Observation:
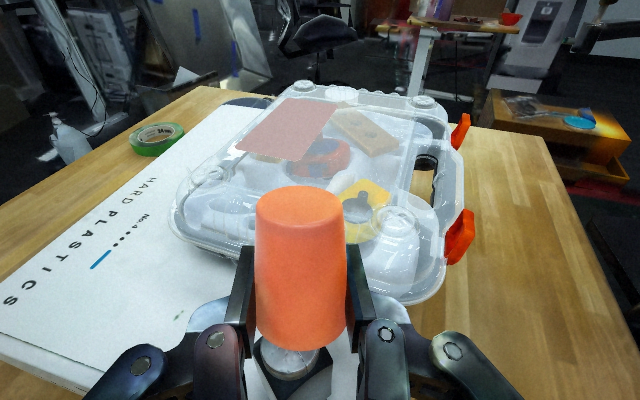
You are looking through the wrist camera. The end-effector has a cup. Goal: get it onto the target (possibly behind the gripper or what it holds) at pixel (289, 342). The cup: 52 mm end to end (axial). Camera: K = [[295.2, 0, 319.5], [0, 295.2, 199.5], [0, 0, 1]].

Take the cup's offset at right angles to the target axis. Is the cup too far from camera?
No
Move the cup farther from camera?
Yes
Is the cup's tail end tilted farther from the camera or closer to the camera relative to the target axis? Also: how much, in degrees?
Farther, 14 deg
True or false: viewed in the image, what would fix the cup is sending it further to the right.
False
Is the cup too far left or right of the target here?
right
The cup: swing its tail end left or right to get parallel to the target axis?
Left
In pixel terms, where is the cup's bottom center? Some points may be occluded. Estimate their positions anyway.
x=301, y=309
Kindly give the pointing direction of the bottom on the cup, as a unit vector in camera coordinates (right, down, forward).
[-0.01, 0.88, 0.47]
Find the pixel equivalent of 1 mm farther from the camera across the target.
2.0
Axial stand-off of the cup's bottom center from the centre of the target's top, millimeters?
37 mm
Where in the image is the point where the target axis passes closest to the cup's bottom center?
x=283, y=306
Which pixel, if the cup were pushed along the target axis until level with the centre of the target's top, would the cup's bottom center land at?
x=304, y=344
